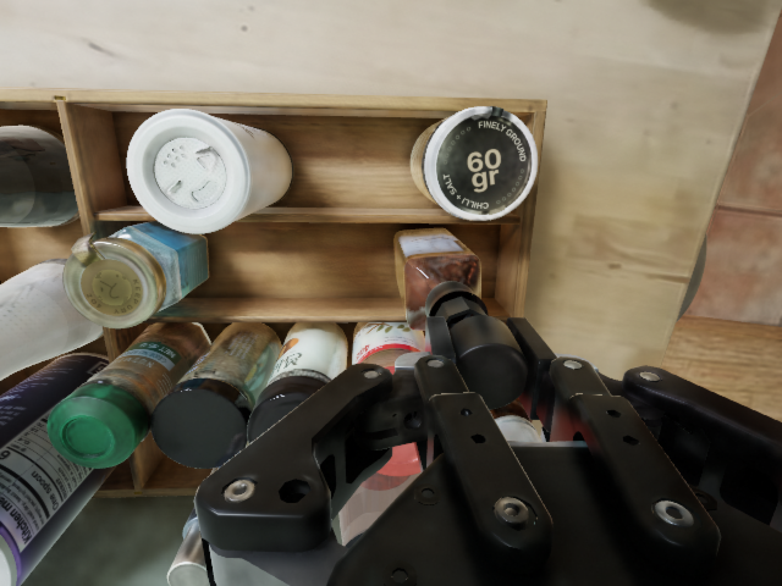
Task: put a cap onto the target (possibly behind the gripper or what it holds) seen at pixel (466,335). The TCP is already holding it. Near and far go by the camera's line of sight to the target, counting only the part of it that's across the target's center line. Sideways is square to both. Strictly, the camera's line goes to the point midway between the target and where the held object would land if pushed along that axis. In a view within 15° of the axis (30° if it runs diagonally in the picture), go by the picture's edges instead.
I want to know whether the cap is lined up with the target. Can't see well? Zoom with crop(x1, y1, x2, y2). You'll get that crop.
crop(400, 290, 530, 420)
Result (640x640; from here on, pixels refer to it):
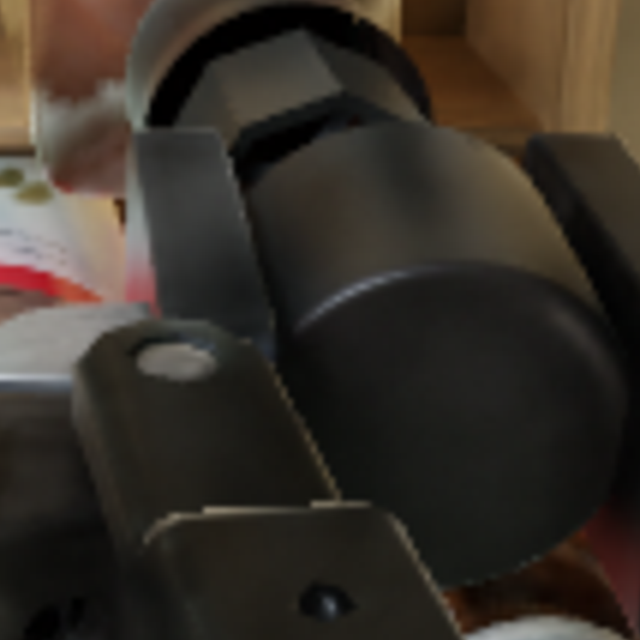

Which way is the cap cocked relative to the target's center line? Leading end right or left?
right

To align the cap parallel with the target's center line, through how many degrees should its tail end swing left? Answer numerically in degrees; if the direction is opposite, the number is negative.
-6.8

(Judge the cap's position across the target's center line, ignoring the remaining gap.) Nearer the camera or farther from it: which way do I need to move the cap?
Nearer the camera.

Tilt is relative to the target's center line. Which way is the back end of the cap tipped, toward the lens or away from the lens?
Away from the lens
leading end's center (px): (385, 274)
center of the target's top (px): (327, 221)
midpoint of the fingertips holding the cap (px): (361, 248)
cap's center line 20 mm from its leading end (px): (439, 436)
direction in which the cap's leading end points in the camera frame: [0.00, -0.43, 0.90]
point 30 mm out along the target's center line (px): (428, 401)
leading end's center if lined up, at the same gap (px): (352, 266)
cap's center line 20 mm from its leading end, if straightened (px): (459, 400)
